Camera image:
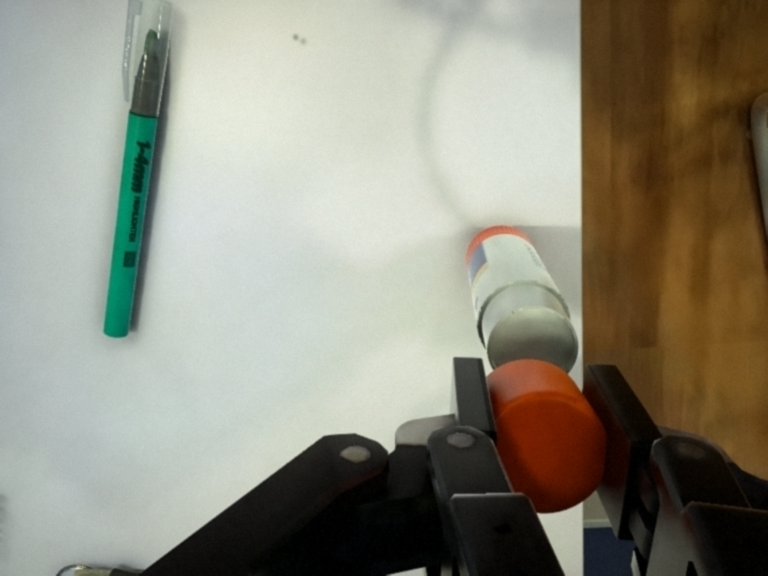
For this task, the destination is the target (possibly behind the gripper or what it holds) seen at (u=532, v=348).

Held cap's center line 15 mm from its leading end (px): (536, 436)
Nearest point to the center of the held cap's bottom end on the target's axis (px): (542, 377)
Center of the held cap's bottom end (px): (527, 413)

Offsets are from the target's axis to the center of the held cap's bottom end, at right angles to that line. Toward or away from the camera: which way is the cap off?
Away from the camera
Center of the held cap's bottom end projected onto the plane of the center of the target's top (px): (518, 381)
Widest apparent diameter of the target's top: 92 px
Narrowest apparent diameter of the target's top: 82 px
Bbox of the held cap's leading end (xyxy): [470, 359, 584, 466]

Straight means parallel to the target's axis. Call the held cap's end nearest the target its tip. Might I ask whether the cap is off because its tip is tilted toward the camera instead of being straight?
No

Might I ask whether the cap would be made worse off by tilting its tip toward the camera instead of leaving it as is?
No
